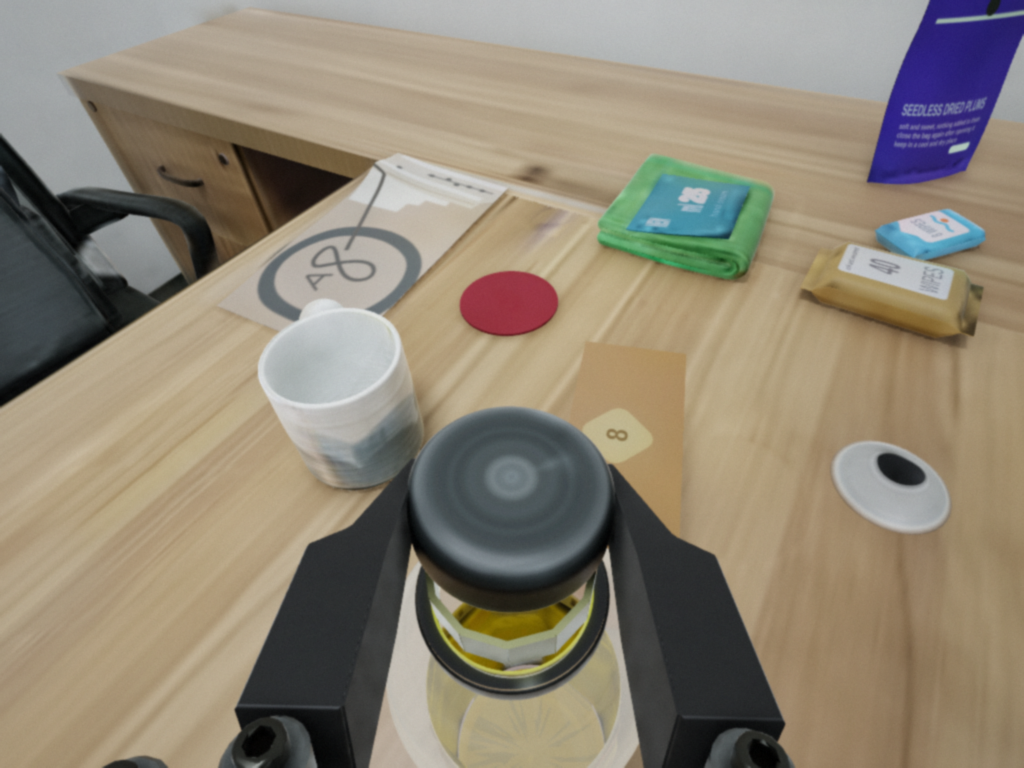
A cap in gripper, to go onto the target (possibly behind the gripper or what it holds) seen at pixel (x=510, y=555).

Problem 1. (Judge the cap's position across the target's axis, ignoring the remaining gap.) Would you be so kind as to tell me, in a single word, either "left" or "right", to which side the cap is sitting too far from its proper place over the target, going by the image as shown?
right
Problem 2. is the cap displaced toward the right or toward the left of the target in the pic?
toward the right
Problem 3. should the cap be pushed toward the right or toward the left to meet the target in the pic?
toward the left
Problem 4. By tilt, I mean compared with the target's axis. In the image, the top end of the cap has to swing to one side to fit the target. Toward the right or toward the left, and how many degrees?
Toward the left, 3.9°
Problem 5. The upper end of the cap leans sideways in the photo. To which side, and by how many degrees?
Right, 3.9°
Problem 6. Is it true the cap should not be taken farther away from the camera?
Yes
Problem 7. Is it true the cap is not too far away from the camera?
No
